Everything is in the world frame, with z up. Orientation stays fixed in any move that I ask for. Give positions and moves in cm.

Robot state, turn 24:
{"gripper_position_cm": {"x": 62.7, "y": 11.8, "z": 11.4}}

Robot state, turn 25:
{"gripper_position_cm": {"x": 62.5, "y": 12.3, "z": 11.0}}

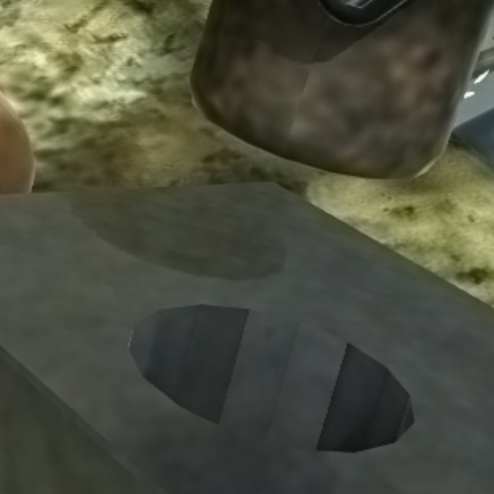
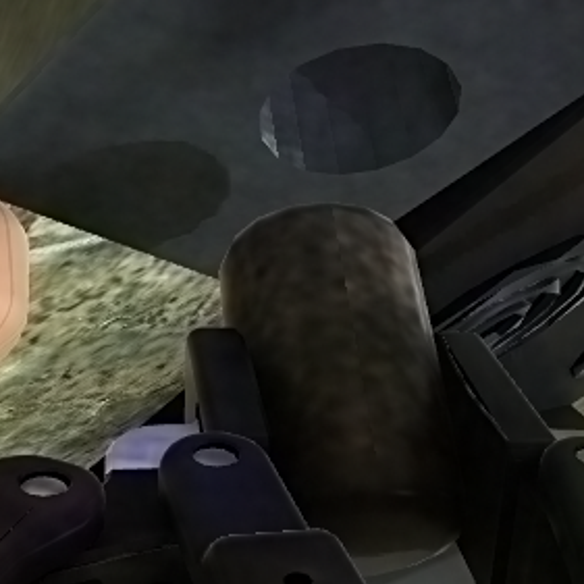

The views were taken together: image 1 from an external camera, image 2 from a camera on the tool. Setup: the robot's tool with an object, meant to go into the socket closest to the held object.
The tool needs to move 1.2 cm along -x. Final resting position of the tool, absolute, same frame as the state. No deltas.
{"x": 61.3, "y": 12.3, "z": 11.0}

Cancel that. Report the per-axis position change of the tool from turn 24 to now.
{"x": -0.2, "y": 0.5, "z": -0.4}
